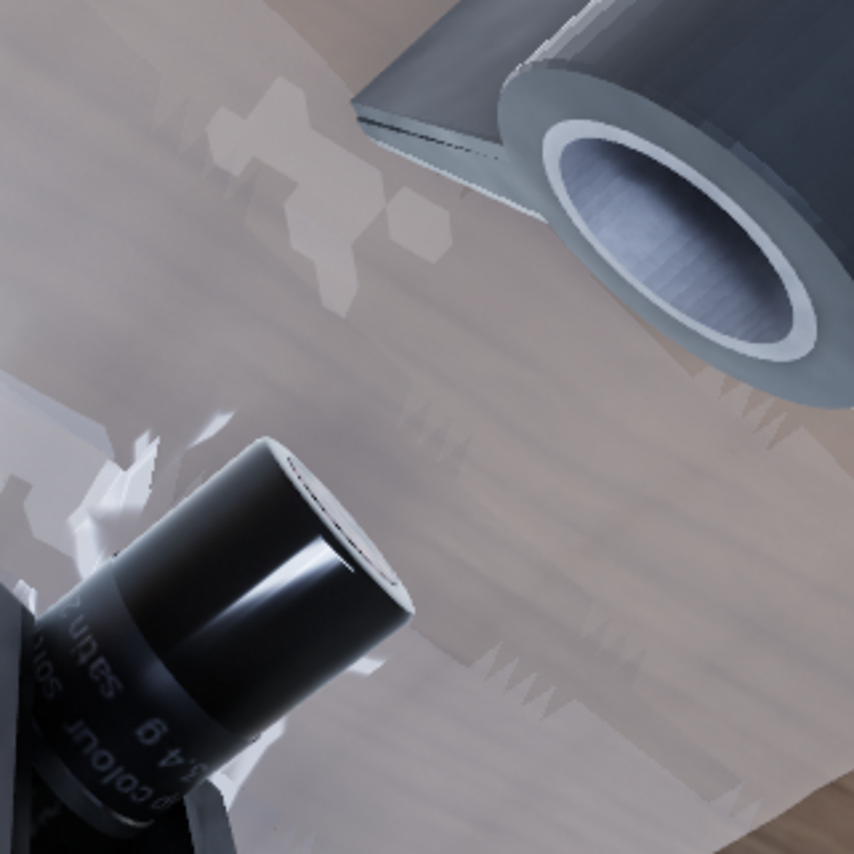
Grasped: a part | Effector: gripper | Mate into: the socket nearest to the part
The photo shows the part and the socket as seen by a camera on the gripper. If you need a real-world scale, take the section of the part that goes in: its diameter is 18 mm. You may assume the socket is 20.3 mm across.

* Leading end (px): (343, 518)
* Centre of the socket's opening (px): (667, 241)
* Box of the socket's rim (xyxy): [559, 137, 793, 344]
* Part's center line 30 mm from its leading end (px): (63, 740)
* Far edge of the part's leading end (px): (351, 512)
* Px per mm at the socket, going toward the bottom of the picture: 14.3
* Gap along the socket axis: 31.0 mm
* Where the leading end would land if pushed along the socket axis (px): (649, 250)
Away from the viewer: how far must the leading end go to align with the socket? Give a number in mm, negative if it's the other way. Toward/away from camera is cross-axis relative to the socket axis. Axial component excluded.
-3.7
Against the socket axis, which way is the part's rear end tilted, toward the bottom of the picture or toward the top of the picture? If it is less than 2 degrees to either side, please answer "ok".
Up
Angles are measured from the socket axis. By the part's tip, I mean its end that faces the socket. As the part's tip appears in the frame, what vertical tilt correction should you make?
Tip tilted up
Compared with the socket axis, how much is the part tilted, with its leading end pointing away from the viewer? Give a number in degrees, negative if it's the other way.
-7.2
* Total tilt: 7.8 degrees
